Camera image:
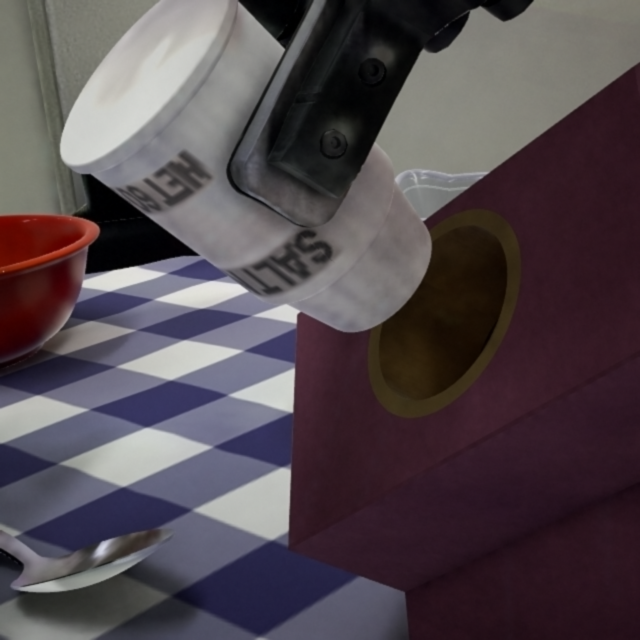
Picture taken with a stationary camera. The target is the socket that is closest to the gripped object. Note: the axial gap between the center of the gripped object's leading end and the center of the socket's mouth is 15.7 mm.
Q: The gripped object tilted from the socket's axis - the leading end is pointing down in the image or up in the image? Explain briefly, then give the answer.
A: Leading end at [384, 280]
50 mm back along its center line: [218, 135]
If it were straight, that would be at [188, 180]
The difference has a component of 53.9 px up in the image
At about 5.16 px/mm, that's 53.9 / 5.16 = 10.4 mm
Its tail end leans asin(10.4 / 50) = 12° that way, so its leading end points down in the image
Answer: down
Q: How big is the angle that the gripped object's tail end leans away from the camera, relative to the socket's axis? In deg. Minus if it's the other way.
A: -1
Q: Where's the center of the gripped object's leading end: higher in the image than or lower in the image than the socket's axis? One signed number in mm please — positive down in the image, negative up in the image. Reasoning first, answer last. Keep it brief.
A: Leading end at [384, 280], socket at [440, 311]
Gap along the axis ≈ 15.7 mm
Pushed straight in, it lands at [438, 308]
Its miss has a component of 2.1 px up in the image
Scale that way ≈ 4.57 px/mm
Offset = 2.1 / 4.57 = 0.5 mm
Answer: -0.5
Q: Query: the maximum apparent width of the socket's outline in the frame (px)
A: 189 px
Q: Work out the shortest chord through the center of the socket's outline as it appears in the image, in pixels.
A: 106 px
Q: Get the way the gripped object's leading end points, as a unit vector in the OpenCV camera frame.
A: [0.67, 0.55, 0.51]
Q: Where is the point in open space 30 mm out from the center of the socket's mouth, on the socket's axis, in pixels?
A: [332, 257]
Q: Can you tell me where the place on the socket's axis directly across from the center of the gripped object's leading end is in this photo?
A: [385, 283]
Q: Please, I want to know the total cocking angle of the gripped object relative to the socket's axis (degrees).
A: 12°
